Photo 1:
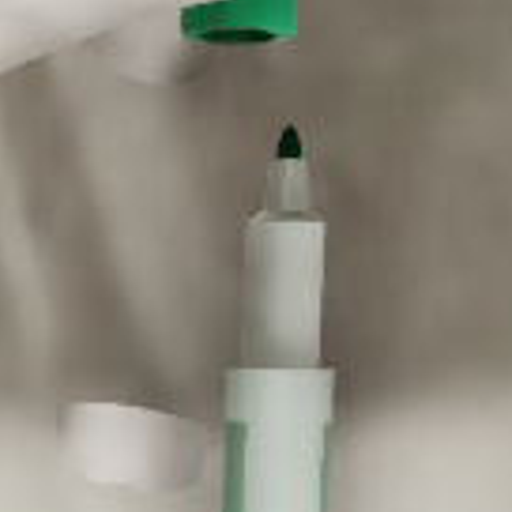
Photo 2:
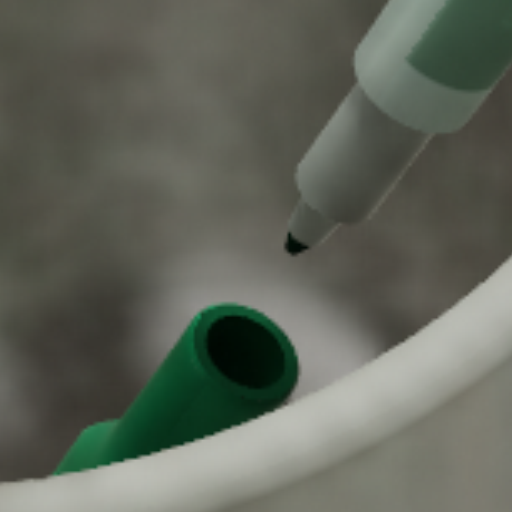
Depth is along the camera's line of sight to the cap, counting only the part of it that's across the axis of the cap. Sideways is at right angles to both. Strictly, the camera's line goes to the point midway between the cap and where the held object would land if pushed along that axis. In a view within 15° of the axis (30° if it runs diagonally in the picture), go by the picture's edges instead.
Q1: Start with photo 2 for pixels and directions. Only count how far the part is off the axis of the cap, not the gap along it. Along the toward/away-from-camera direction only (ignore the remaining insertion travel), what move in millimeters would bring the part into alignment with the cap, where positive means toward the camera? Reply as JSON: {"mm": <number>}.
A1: {"mm": 5.0}
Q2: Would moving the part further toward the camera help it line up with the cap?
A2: Yes
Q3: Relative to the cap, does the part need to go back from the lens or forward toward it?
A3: Forward toward the lens, 5.0 mm.
